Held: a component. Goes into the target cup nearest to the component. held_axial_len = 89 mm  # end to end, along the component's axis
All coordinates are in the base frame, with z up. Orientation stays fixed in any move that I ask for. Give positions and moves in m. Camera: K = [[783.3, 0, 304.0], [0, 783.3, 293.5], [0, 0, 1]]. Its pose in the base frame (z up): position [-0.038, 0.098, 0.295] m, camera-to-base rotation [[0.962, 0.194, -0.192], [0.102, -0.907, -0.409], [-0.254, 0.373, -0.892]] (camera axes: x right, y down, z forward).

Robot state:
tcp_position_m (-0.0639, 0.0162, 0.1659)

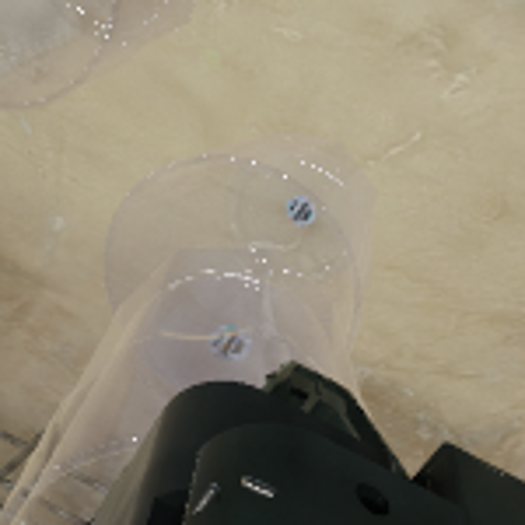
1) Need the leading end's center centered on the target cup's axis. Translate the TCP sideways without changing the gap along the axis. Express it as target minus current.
(-0.0061, 0.0087, 0.0000)
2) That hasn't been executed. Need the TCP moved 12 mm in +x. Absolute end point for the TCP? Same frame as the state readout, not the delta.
(-0.0519, 0.0162, 0.1659)
